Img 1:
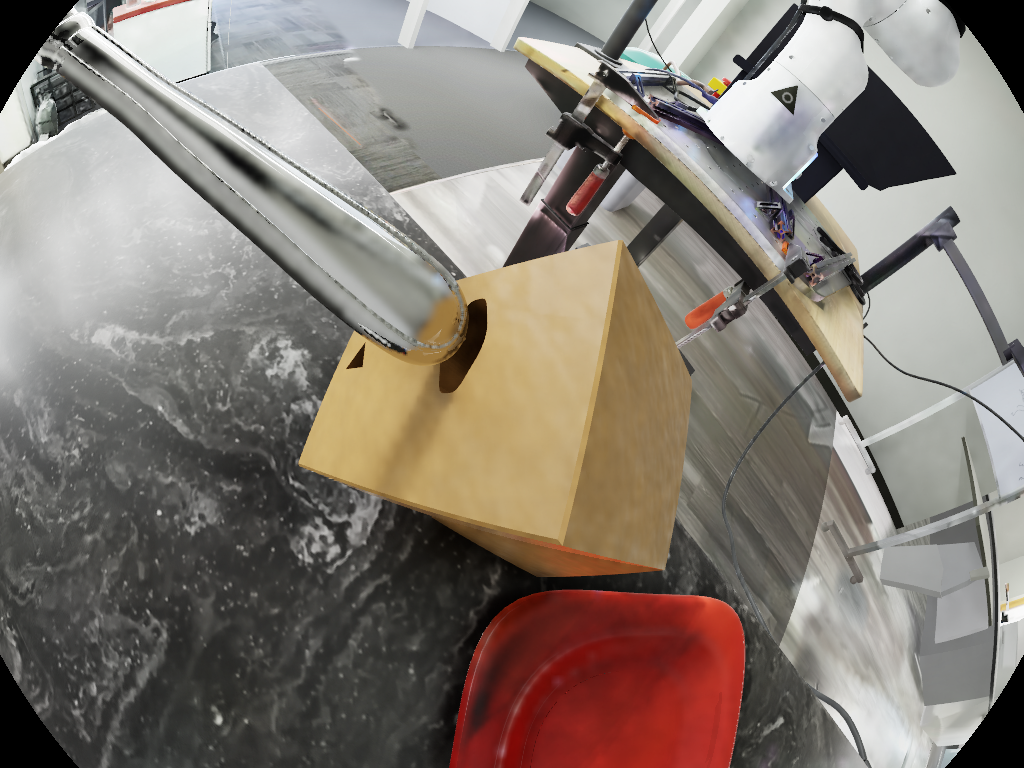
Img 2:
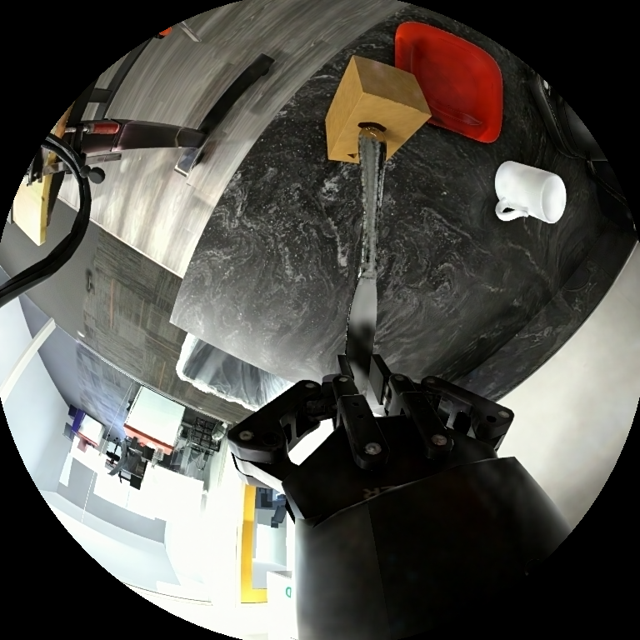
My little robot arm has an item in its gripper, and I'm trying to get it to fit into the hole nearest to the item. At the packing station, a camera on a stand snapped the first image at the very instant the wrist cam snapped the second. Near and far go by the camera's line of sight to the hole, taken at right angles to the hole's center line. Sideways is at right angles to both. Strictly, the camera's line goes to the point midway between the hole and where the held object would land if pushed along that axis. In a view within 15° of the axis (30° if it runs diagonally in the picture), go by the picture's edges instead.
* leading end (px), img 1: (460, 340)
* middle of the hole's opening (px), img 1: (463, 343)
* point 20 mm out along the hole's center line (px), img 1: (391, 285)
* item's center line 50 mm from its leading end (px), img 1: (255, 184)
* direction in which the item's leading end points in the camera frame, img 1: [0.66, 0.50, 0.57]
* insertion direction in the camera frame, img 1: [0.56, 0.45, 0.69]
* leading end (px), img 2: (372, 127)
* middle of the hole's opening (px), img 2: (372, 127)
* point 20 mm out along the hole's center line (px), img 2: (375, 145)
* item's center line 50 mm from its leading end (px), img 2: (372, 183)
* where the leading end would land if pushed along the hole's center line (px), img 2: (372, 127)
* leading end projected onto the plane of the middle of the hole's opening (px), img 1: (463, 342)
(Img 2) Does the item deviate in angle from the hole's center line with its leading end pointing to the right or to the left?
right
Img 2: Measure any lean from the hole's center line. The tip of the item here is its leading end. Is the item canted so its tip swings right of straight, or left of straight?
Right
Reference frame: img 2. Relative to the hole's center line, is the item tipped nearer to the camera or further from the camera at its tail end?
further
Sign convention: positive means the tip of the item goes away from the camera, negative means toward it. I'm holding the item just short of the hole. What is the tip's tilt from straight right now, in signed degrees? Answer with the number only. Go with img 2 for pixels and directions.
-6
